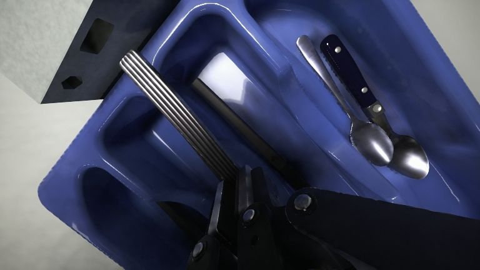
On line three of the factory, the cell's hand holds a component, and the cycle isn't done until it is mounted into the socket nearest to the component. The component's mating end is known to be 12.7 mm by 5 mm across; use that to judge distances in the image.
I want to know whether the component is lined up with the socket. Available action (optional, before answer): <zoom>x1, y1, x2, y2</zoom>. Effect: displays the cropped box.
<zoom>30, 0, 210, 180</zoom>
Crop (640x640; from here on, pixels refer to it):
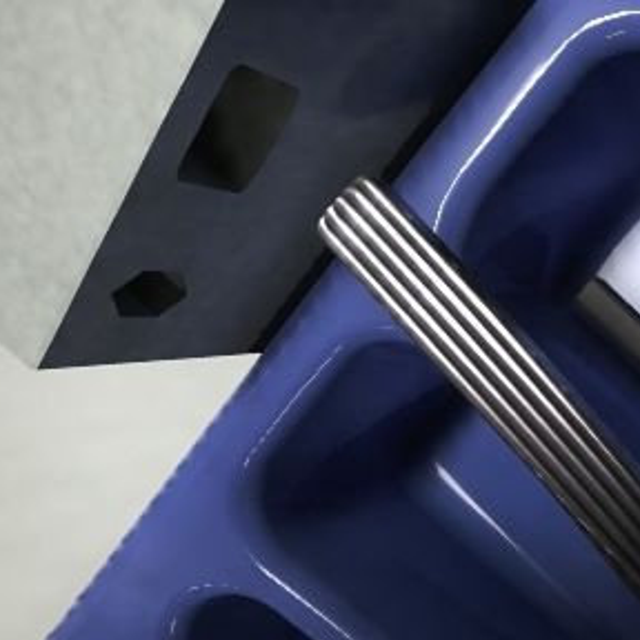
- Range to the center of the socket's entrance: 11.3 cm
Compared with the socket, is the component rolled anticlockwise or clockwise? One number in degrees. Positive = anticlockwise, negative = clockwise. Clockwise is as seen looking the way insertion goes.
-1
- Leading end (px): (347, 202)
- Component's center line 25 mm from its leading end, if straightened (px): (485, 332)
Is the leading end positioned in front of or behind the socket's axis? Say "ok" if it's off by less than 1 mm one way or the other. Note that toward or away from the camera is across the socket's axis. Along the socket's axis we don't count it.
ok
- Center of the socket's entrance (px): (240, 134)
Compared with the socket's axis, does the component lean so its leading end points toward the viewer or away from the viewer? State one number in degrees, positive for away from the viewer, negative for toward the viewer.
-5
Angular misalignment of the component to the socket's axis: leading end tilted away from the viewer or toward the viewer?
Toward
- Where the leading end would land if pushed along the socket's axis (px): (259, 119)
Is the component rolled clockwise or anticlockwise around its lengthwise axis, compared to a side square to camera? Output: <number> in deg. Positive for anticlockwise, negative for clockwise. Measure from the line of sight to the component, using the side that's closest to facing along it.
25
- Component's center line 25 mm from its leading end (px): (476, 346)
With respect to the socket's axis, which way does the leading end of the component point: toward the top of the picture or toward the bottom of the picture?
Up
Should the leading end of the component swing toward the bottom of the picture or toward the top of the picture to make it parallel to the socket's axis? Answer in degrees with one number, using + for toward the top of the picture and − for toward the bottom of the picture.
-5
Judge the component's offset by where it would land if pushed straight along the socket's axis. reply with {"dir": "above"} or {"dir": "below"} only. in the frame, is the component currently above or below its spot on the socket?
{"dir": "above"}
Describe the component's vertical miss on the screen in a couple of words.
Too far up
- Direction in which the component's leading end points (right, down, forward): [-0.62, -0.76, -0.20]
